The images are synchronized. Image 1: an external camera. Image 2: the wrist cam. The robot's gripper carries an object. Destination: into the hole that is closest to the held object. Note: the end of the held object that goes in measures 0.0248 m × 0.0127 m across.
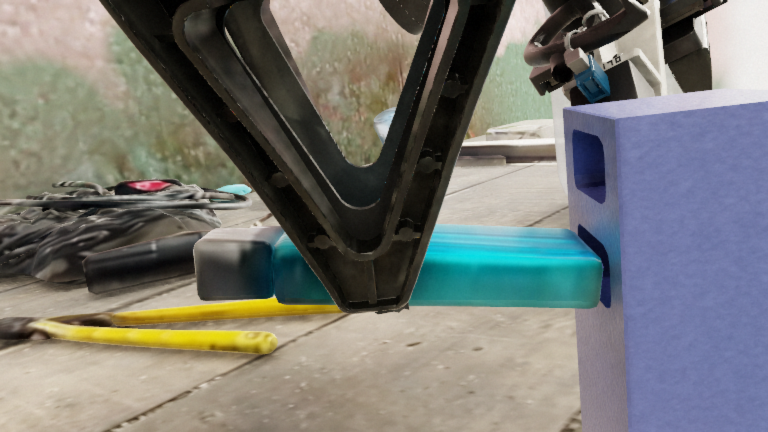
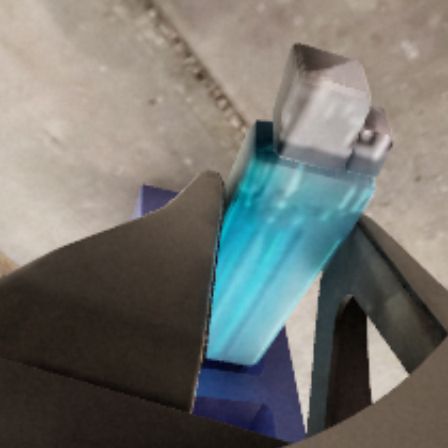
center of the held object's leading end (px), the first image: (589, 267)
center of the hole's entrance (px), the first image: (592, 264)
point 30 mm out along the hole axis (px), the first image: (454, 277)
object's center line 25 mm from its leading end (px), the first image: (473, 266)
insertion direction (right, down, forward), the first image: [0.99, -0.10, -0.08]
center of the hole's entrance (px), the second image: (216, 348)
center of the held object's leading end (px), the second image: (211, 344)
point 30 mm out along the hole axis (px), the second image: (259, 264)
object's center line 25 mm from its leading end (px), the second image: (240, 285)
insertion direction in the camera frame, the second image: [-0.35, 0.73, 0.58]
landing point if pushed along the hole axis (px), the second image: (210, 346)
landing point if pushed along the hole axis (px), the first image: (594, 267)

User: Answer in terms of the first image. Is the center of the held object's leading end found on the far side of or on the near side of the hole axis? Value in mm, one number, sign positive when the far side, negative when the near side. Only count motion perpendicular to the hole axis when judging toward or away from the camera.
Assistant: -1.5

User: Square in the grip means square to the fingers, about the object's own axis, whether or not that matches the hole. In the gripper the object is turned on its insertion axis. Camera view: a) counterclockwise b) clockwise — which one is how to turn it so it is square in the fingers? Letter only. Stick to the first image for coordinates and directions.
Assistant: b

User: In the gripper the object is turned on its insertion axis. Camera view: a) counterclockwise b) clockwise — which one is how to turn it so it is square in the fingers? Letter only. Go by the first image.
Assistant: b

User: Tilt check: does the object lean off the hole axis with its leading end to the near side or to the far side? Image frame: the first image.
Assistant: far side

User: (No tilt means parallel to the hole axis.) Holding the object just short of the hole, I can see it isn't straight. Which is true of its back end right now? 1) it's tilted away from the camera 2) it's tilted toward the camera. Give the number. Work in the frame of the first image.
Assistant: 2

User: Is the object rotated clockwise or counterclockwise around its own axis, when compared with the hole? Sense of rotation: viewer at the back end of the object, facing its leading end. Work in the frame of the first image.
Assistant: clockwise

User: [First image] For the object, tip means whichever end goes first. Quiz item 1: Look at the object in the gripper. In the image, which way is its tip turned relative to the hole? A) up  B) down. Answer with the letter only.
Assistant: B

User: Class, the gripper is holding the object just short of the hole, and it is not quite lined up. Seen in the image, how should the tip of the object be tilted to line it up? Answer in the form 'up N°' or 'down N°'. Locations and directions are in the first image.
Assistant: up 6.2°
